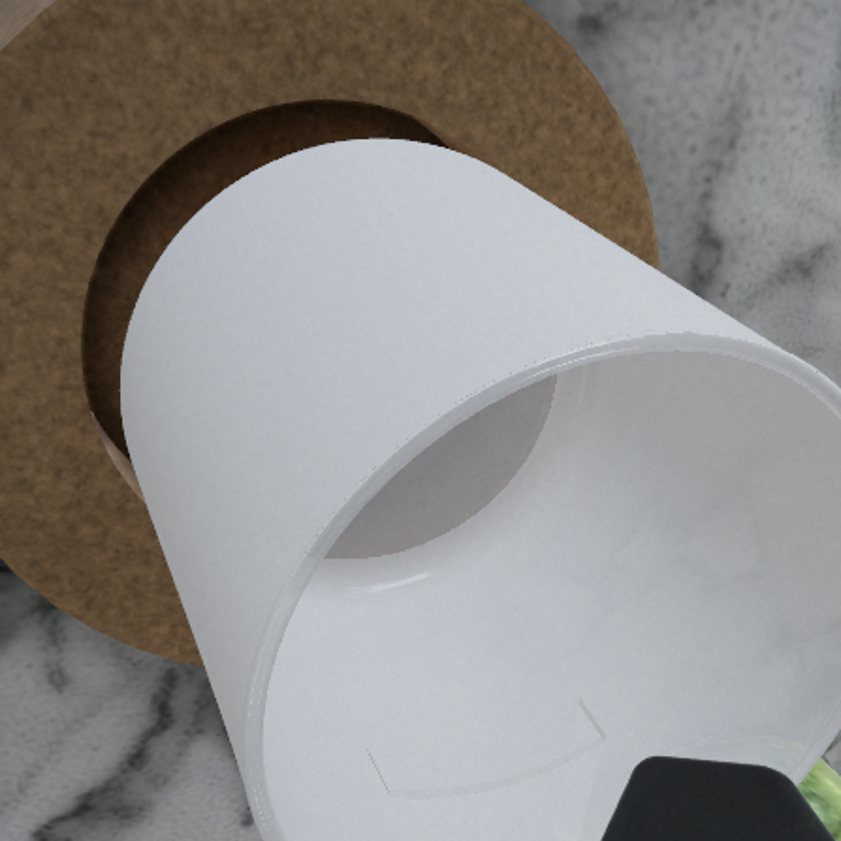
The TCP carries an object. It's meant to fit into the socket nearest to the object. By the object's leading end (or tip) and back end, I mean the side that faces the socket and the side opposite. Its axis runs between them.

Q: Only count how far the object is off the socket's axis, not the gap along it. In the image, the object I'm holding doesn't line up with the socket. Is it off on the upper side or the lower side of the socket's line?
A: upper

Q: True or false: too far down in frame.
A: False

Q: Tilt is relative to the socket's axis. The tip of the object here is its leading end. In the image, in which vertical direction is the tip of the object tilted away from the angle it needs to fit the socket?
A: Up

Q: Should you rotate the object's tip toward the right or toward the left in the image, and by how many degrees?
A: Toward the left, 2°

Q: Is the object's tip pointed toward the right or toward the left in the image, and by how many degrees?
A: Toward the right, 2°

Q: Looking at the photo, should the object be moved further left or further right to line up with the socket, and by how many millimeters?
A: Further right, 1.5 mm

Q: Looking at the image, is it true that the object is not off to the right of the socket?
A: Yes

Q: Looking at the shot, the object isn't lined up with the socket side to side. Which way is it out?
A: Left
